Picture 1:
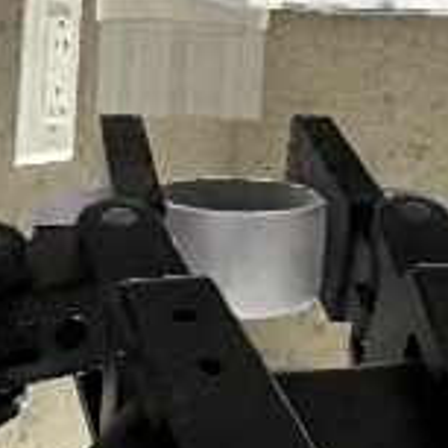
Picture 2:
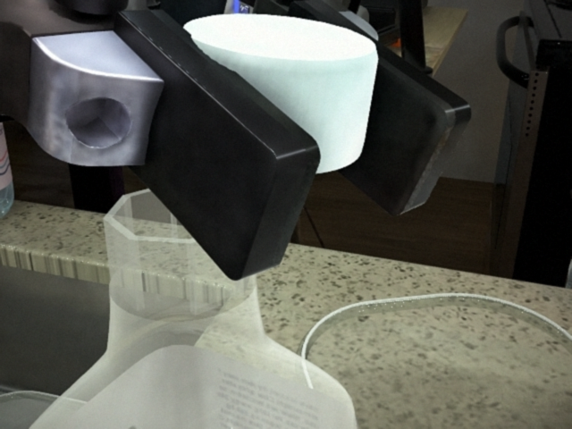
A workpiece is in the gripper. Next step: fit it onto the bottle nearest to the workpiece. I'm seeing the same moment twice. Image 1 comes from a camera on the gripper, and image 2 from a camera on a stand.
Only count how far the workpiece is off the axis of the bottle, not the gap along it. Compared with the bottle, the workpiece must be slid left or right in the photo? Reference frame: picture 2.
Left

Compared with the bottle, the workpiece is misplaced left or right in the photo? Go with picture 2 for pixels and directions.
Right

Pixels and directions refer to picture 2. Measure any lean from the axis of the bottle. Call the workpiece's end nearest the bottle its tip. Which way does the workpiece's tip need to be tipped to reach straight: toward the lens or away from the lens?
Toward the lens, by 3°.

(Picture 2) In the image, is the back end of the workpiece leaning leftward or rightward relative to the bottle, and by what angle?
Rightward, 5°
